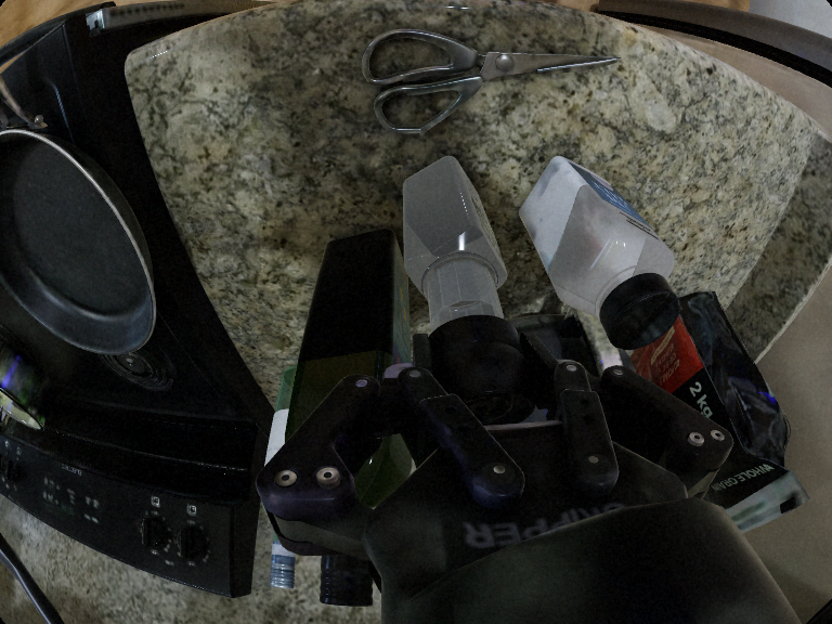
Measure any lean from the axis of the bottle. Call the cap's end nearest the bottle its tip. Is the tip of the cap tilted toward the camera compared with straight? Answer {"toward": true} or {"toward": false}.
{"toward": true}
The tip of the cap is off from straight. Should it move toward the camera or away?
away
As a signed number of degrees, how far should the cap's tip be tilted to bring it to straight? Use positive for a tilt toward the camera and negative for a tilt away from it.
-3°
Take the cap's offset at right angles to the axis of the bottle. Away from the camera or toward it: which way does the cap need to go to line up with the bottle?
away
